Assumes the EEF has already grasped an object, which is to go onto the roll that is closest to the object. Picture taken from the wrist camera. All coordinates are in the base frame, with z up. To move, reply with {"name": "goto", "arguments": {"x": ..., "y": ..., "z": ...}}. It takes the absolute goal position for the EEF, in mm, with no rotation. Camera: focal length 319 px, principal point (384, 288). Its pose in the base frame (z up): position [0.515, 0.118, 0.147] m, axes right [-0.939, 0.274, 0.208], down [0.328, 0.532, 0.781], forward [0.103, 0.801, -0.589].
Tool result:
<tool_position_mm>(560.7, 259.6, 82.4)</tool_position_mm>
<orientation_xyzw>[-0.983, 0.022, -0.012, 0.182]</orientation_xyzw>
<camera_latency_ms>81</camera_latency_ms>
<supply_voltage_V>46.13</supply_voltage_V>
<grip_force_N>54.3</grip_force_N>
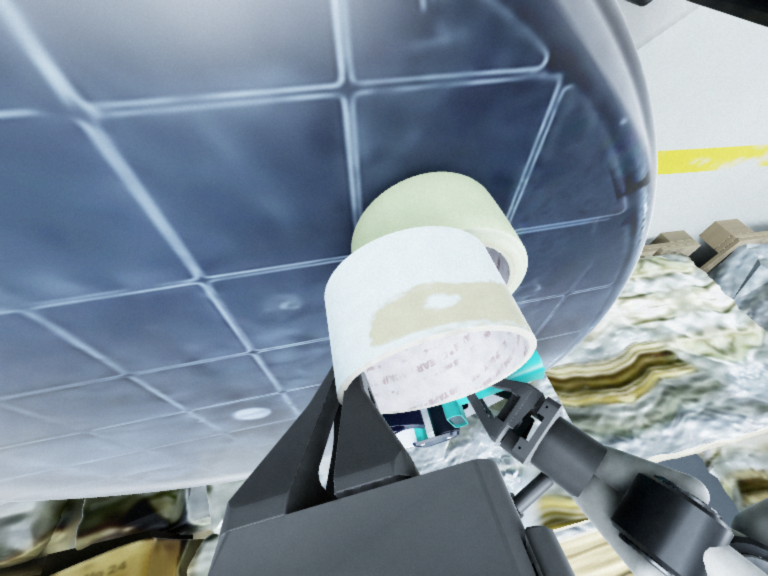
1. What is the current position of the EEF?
(560.7, 259.6, 82.4)
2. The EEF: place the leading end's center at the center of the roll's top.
{"name": "goto", "arguments": {"x": 541.7, "y": 284.1, "z": 77.3}}
